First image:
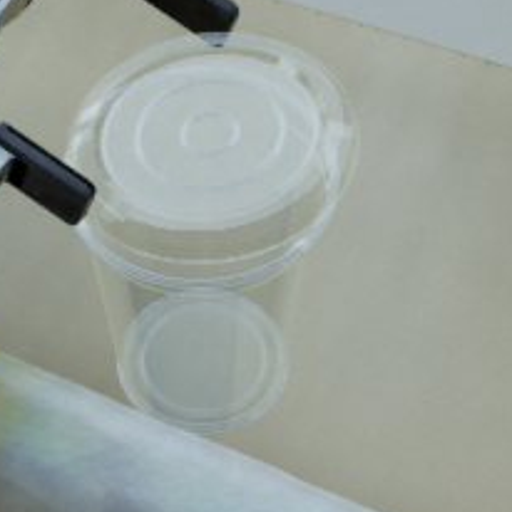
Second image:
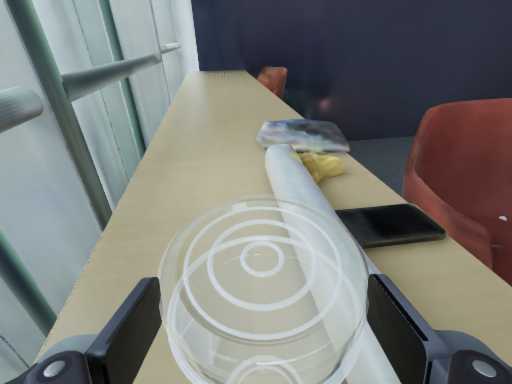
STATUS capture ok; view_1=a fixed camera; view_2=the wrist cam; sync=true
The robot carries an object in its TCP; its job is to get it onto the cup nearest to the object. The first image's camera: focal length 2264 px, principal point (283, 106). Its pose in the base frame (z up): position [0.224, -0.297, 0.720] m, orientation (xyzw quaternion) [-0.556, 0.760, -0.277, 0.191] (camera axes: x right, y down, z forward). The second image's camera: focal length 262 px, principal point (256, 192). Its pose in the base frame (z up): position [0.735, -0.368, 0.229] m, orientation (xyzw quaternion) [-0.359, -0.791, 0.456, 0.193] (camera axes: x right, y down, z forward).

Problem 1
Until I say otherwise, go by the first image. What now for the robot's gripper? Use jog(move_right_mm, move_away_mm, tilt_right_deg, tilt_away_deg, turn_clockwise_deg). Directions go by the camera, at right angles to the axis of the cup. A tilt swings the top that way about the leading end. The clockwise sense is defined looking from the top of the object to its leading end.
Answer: jog(-4.2, 1.7, 6, -4, 0)
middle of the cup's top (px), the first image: (200, 171)
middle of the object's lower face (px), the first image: (212, 149)
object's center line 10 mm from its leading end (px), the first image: (209, 129)
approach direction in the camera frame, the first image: [-0.02, 0.63, 0.77]
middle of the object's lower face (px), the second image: (262, 268)
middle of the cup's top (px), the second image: (264, 294)
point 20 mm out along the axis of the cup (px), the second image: (264, 265)
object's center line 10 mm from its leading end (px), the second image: (262, 255)
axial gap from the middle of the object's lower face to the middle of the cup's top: 13.7 mm
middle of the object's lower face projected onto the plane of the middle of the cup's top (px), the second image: (262, 287)
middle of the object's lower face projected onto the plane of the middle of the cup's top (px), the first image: (213, 175)
